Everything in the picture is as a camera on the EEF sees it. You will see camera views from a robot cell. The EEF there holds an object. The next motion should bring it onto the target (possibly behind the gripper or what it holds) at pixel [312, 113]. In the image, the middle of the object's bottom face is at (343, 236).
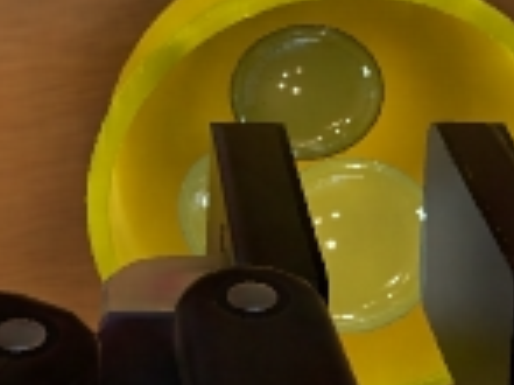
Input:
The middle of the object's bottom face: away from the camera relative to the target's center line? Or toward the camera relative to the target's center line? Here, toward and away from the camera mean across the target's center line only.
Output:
Toward
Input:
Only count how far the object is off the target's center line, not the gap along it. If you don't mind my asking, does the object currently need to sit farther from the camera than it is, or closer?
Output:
farther
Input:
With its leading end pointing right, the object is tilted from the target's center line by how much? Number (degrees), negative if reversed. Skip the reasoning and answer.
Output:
-2
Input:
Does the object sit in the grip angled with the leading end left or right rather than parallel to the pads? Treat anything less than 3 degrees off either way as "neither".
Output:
neither
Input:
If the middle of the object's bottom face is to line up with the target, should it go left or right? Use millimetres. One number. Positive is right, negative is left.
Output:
0.6
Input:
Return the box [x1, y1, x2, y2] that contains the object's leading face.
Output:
[252, 153, 434, 316]
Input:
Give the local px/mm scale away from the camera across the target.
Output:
6.9
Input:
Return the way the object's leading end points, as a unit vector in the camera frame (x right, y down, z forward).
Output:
[0.01, -0.31, 0.95]
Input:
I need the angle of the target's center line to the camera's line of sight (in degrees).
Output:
27 degrees
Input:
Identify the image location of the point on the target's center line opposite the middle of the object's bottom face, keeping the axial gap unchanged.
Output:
(353, 250)
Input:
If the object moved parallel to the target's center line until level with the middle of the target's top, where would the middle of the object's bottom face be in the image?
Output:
(303, 101)
